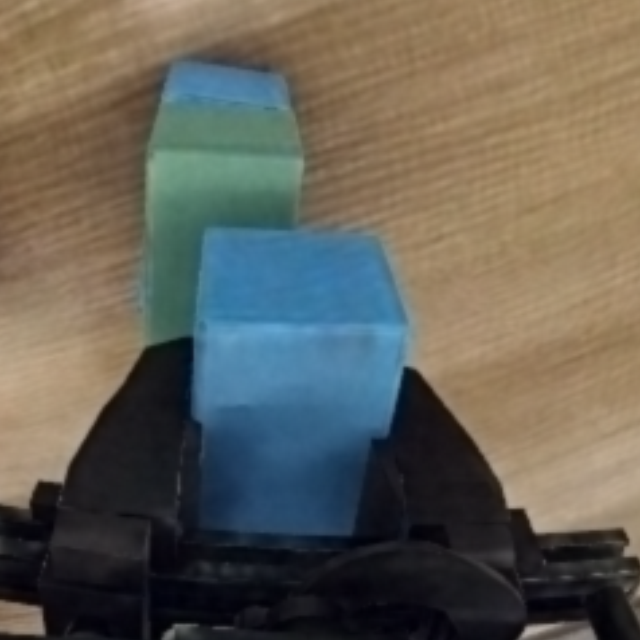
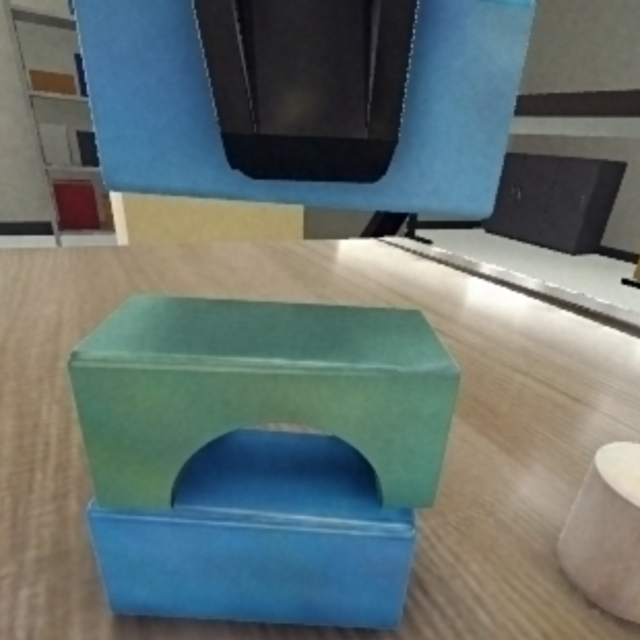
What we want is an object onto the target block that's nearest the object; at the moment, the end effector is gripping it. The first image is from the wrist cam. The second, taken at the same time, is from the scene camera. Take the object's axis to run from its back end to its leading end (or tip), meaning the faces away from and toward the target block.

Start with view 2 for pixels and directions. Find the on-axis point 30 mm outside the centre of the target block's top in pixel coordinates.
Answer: (280, 143)
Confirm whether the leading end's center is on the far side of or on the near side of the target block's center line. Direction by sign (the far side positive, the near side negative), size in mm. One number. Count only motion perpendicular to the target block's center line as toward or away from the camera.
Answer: +12.3
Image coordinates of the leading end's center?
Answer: (306, 196)
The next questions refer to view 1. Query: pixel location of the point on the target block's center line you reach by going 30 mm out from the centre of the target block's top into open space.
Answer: (208, 382)
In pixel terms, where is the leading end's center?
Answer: (277, 377)
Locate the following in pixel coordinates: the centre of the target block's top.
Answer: (216, 293)
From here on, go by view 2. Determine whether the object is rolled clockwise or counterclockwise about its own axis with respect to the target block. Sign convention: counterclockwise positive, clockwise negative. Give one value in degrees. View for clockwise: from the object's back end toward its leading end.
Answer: 0
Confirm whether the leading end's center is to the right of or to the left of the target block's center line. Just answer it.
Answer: right
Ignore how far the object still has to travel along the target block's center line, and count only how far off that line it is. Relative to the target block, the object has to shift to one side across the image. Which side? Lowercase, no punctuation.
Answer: left
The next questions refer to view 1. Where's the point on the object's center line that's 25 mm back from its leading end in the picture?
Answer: (279, 470)
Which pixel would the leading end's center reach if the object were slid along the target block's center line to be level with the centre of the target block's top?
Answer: (275, 314)
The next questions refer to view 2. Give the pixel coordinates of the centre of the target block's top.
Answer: (278, 326)
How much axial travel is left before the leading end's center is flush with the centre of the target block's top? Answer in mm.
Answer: 21.5 mm
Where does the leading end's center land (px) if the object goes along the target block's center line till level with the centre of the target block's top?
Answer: (302, 305)
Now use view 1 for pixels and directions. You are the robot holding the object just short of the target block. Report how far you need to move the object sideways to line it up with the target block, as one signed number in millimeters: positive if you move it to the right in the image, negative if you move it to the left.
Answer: -12.2 mm
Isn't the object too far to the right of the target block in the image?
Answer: Yes
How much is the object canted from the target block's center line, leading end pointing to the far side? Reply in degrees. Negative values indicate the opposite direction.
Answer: 0
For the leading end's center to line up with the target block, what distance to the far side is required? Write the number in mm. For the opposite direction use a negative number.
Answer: -4.9
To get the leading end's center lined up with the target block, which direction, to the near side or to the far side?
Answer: near side
